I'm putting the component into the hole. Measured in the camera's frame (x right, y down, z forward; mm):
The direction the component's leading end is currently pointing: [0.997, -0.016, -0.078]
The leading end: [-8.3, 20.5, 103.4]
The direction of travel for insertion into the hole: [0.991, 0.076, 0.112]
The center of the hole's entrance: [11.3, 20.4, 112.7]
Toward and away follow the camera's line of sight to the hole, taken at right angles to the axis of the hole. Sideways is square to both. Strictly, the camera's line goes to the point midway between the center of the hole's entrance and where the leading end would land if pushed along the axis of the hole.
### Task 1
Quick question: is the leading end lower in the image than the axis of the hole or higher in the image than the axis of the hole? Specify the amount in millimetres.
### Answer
Lower, 3 mm
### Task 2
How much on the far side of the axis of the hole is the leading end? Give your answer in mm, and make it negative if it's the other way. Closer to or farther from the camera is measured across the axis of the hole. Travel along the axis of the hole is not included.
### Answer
-7
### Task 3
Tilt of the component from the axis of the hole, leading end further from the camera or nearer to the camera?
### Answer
Nearer
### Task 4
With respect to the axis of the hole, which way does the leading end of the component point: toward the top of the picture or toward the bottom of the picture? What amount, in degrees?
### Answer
Up, 3.2°
